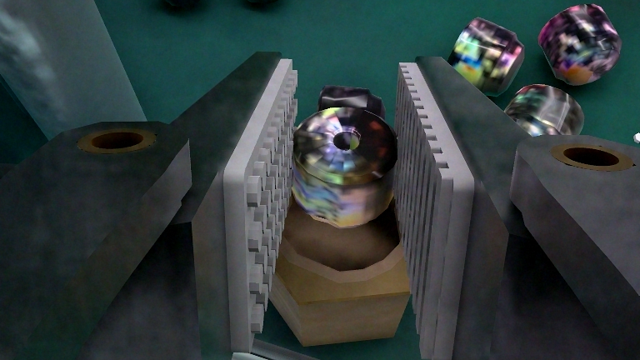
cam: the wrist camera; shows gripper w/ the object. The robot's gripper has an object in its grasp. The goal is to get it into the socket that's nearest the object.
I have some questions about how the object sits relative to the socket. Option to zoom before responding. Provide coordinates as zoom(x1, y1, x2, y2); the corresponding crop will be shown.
zoom(260, 110, 480, 330)
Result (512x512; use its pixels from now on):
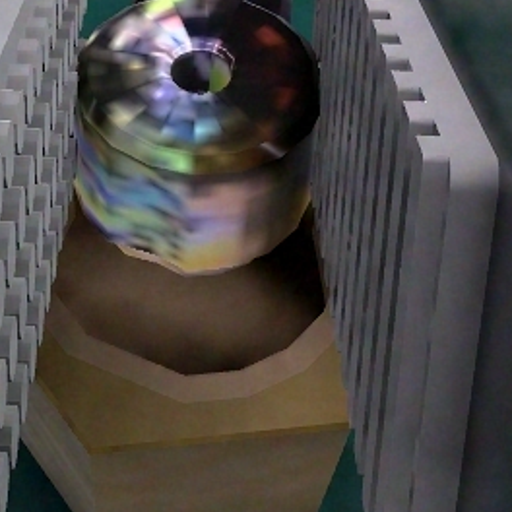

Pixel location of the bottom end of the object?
(189, 212)

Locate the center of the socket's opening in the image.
(193, 234)

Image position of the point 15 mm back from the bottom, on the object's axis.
(199, 86)

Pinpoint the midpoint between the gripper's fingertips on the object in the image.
(200, 29)

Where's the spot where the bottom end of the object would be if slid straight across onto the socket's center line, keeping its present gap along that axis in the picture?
(194, 220)

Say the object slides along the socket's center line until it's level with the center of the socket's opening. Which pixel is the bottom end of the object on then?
(188, 227)

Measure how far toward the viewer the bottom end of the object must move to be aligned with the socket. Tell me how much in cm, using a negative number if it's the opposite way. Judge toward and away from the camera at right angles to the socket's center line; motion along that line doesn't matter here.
+0.07

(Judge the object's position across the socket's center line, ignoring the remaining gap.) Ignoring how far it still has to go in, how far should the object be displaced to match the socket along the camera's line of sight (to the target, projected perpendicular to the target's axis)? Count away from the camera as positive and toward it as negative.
-0.7 mm

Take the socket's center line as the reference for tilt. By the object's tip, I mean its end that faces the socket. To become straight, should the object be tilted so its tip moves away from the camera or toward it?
It should be tilted so its tip moves away from the camera.
